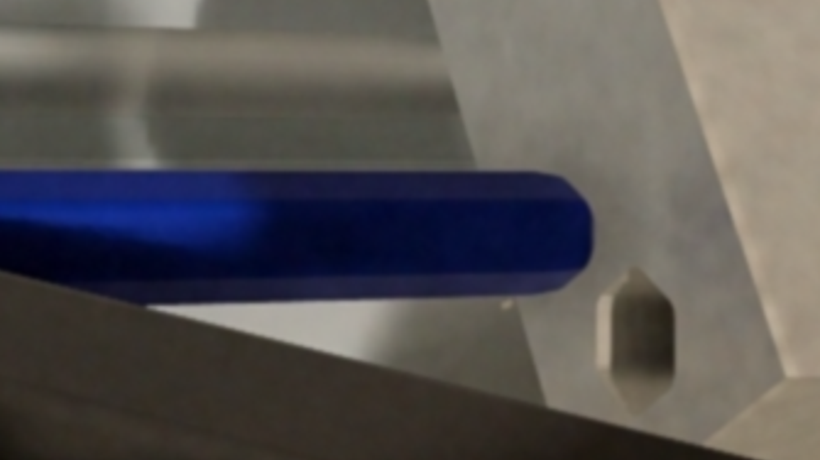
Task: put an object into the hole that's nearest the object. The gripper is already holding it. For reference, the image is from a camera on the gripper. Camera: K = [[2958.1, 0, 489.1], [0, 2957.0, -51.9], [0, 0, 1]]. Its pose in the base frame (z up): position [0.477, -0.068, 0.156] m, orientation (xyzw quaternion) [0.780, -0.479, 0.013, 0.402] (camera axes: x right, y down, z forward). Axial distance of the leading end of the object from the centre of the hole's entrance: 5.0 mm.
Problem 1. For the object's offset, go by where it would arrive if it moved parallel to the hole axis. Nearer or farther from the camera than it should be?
nearer

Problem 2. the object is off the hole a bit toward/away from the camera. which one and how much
toward, 1.7 mm

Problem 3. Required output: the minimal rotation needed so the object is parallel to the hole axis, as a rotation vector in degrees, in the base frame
[-1, 0, 1]

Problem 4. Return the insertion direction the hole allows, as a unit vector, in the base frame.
[0.22, -0.98, 0.00]

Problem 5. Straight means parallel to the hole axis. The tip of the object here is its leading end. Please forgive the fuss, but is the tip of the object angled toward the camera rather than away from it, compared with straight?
No

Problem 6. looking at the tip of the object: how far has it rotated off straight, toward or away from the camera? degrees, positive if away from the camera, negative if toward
+2°
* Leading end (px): (575, 232)
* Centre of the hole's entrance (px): (634, 341)
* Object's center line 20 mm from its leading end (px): (255, 236)
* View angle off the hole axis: 54°
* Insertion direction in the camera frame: [0.84, 0.05, 0.55]
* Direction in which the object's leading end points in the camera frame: [0.82, 0.05, 0.57]
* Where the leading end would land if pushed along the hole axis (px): (651, 232)
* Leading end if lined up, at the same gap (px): (559, 343)
